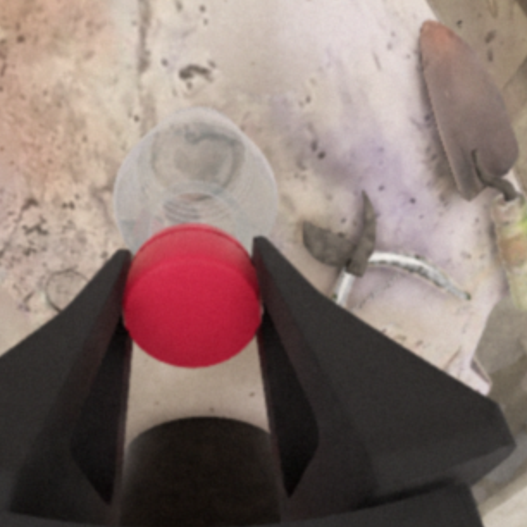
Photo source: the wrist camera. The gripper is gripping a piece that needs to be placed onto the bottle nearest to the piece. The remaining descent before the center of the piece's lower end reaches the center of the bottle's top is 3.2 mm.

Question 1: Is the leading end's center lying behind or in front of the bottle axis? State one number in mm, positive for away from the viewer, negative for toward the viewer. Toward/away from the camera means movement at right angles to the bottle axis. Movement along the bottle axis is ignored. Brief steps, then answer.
Leading end at (192, 279), bottle at (193, 256)
Gap along the axis ≈ 3.2 mm
Pushed straight on, it lands at (192, 274)
Its miss has a component of 18.5 px away from the viewer
Scale that way ≈ 3.51 px/mm
Offset = 18.5 / 3.51 = 5.3 mm
Answer: 5.3
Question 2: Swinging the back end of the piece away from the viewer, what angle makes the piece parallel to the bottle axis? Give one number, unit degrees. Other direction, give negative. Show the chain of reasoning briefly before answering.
If it were straight, the piece would be seen about 24° from end-on
It's seen about 29° from end-on
Its back end leans 29 - 24 = 5° away from the viewer, so its leading end points toward the viewer
Answer: -5
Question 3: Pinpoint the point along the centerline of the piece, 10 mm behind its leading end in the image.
(192, 300)
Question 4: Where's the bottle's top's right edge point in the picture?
(242, 257)
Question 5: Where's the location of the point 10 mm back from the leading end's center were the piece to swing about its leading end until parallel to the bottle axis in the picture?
(191, 297)
